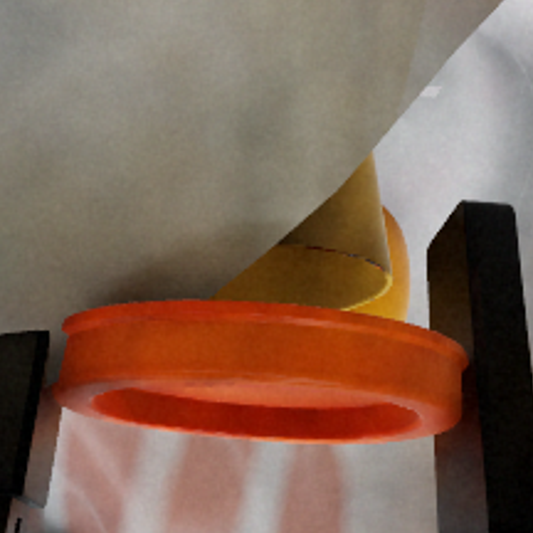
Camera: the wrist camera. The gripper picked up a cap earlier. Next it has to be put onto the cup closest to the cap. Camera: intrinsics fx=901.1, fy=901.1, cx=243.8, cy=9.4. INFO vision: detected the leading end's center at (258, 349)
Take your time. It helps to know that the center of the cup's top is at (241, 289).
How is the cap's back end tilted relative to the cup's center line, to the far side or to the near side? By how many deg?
0°

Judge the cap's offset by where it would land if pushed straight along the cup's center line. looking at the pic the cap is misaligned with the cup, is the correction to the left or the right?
to the left

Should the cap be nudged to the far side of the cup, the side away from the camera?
Yes

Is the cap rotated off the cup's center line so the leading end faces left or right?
Right

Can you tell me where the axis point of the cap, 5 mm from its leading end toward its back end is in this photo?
(257, 391)

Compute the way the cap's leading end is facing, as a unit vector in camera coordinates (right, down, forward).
[0.04, -0.85, 0.53]

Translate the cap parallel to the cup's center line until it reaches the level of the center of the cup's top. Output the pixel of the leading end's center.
(255, 254)
